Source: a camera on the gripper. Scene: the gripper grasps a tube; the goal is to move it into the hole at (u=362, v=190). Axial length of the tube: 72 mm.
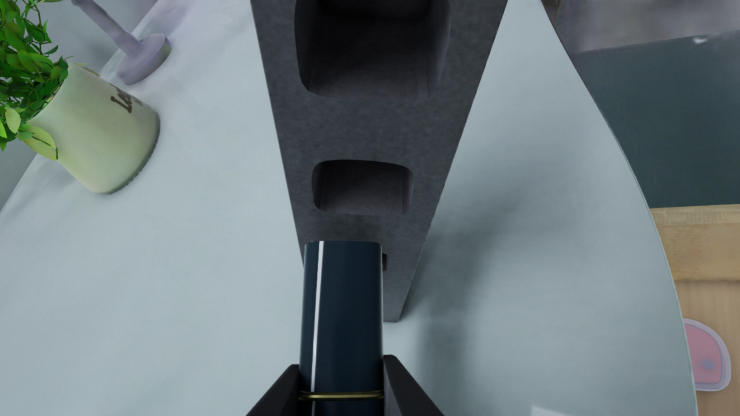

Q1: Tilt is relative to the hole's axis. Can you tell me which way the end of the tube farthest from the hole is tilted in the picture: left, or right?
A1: Right
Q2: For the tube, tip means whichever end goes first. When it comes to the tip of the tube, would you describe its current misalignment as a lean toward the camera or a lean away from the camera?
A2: Toward
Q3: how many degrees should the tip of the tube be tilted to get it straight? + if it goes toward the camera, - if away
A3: -14°
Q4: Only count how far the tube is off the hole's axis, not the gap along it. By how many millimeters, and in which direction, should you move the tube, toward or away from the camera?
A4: 20 mm toward the camera
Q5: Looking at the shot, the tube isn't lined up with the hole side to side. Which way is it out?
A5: Left
